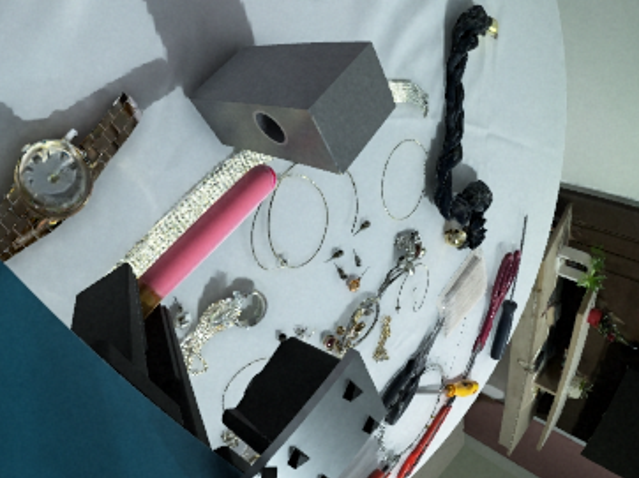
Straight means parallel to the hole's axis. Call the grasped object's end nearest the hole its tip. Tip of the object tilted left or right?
Right

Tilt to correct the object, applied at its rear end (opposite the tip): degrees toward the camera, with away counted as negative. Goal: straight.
-7.4°

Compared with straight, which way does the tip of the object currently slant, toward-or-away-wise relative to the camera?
Away from the camera

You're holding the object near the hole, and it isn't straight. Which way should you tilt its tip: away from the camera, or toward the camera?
toward

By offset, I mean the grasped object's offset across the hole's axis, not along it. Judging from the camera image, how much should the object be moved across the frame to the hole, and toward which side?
11.7 mm toward the left

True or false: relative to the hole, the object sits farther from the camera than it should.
True

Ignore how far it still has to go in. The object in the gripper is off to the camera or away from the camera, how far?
Away from the camera, 12.8 mm.
